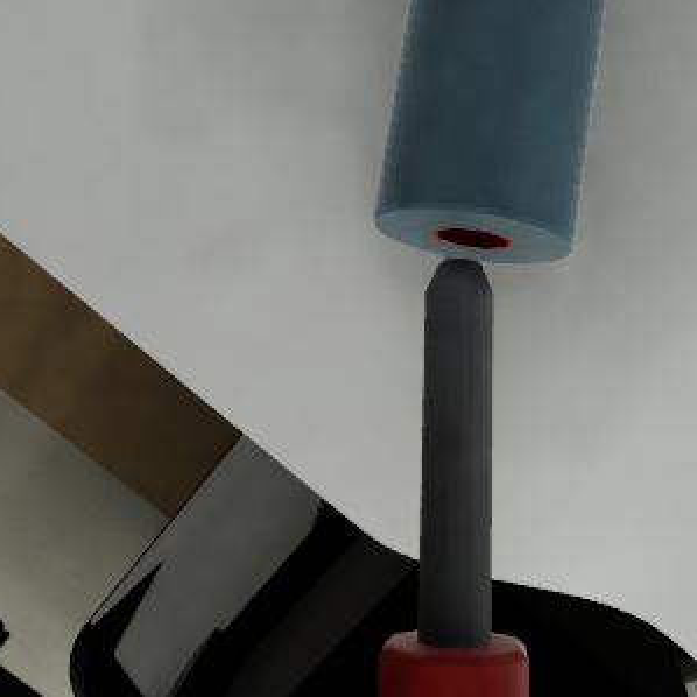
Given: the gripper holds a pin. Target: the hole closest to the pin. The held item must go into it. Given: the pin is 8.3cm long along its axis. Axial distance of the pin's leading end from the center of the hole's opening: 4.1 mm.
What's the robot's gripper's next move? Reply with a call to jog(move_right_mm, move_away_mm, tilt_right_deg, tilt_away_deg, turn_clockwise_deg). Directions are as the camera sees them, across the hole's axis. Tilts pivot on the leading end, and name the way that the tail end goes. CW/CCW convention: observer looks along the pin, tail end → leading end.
jog(1.1, 3.7, -7, 3, 0)
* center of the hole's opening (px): (472, 239)
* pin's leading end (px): (459, 263)
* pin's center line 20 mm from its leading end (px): (457, 430)
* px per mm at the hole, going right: 8.0
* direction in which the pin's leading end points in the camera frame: [0.02, -0.99, 0.16]
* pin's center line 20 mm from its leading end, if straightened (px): (435, 429)
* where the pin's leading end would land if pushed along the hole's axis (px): (464, 230)
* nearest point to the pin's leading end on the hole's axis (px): (467, 270)
